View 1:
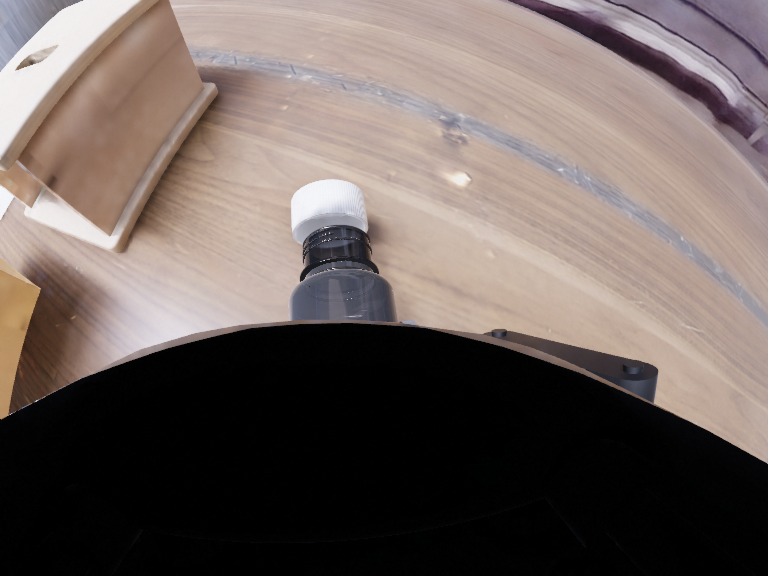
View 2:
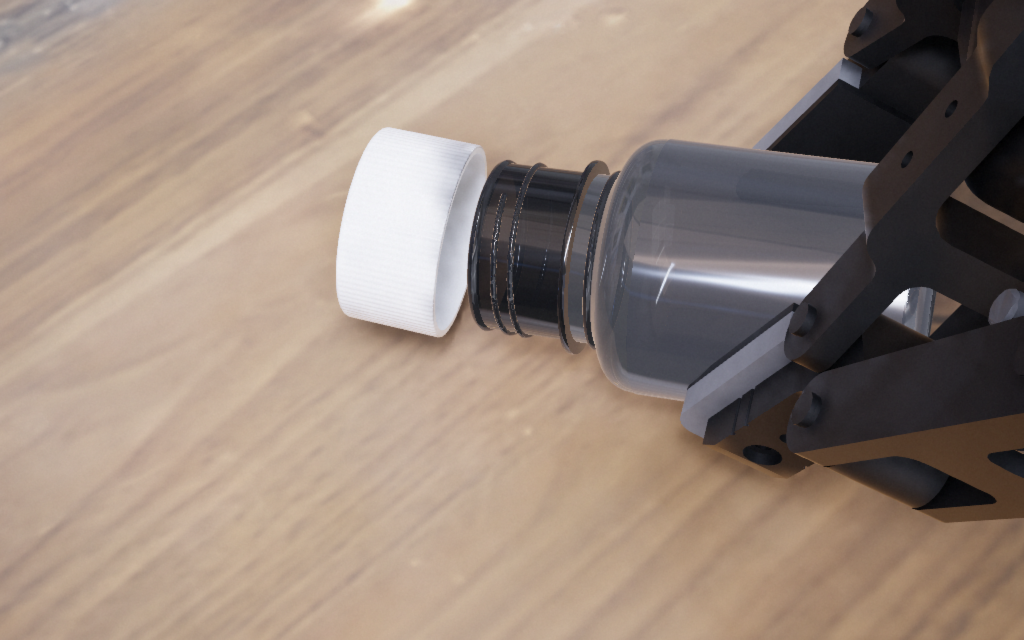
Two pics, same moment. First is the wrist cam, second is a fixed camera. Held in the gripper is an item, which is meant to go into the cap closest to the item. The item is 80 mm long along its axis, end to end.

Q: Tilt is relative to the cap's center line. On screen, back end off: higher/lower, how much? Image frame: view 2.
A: Higher, 4°
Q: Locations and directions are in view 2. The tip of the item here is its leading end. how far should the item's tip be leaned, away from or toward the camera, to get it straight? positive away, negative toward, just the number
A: -7°
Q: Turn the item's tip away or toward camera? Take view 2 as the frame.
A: toward
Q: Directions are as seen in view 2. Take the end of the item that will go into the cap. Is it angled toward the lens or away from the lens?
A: Away from the lens
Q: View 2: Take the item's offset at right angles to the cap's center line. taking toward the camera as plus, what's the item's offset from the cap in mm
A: -3.1 mm
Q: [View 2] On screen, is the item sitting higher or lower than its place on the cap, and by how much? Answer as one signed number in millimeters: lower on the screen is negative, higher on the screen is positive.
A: +0.6 mm
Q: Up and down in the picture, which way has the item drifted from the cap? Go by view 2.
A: Up
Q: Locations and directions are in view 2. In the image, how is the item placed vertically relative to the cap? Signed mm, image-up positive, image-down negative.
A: +0.6 mm
